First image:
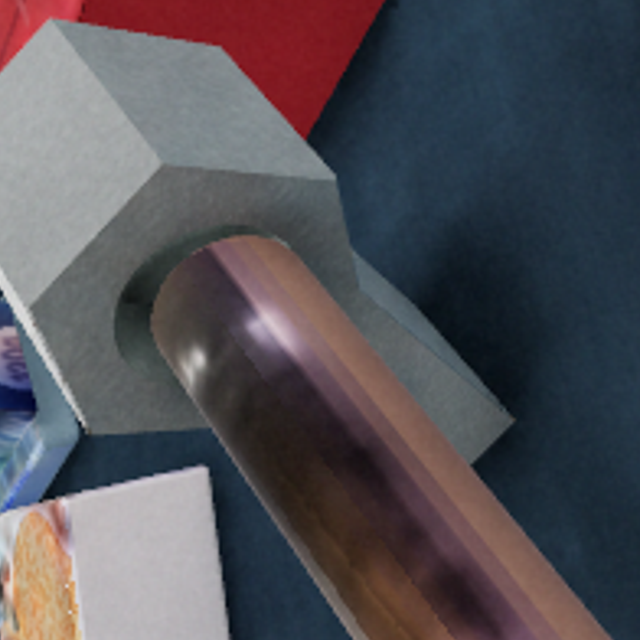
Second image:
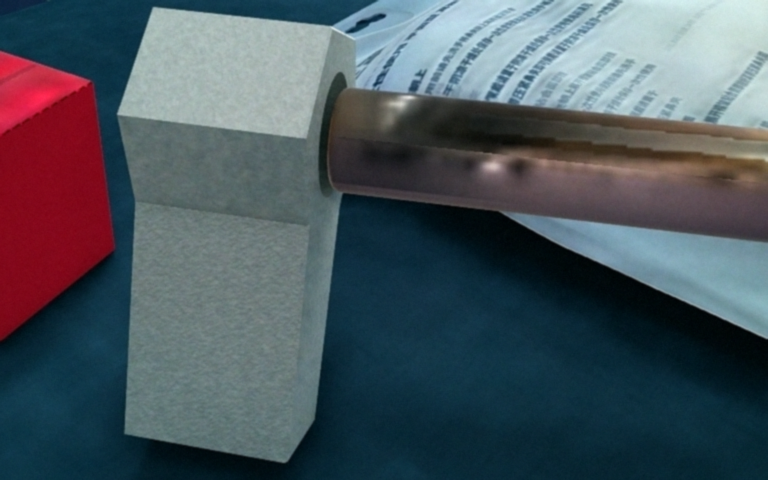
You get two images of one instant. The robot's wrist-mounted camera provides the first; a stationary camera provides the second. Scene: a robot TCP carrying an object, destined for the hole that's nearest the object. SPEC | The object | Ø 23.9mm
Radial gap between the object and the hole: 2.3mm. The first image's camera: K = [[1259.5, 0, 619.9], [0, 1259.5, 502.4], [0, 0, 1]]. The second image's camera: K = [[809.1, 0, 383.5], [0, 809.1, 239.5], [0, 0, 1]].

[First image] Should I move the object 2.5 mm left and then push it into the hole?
Yes. It's already straight, so go ahead.
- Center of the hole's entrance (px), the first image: (212, 309)
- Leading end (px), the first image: (229, 302)
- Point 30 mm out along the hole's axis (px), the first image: (308, 440)
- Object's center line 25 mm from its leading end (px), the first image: (307, 407)
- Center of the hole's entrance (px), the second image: (334, 135)
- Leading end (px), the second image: (337, 139)
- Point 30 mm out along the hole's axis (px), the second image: (466, 152)
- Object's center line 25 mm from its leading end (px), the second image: (446, 151)
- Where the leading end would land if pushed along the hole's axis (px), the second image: (336, 139)
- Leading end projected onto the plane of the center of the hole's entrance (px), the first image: (227, 300)
